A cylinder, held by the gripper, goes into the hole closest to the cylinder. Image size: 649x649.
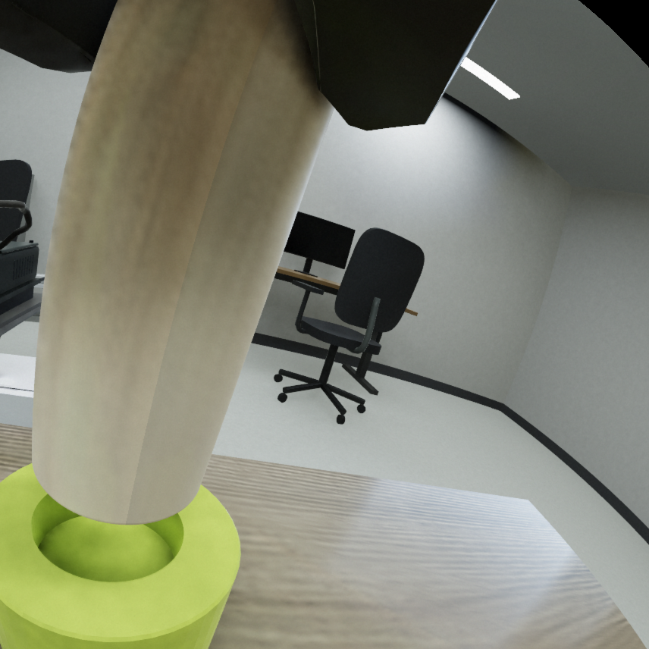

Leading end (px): x=117, y=462
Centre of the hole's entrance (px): x=107, y=522
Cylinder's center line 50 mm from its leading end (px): x=194, y=146
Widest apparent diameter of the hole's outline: 153 px
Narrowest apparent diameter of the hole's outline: 103 px
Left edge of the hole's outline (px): x=32, y=515
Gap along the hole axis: 18 mm
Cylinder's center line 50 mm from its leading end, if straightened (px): x=168, y=147
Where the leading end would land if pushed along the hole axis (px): x=111, y=537
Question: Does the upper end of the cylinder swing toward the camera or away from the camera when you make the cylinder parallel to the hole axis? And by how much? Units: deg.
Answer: Away, 5.9°
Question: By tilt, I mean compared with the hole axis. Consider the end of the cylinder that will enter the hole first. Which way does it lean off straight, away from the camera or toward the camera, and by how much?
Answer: Away from the camera, 5.9°
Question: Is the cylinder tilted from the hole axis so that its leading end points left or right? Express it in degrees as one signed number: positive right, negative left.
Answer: -3.4
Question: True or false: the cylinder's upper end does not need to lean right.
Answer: true
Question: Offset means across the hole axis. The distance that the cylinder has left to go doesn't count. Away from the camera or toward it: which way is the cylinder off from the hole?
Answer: toward
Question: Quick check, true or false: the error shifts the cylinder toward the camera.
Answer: True
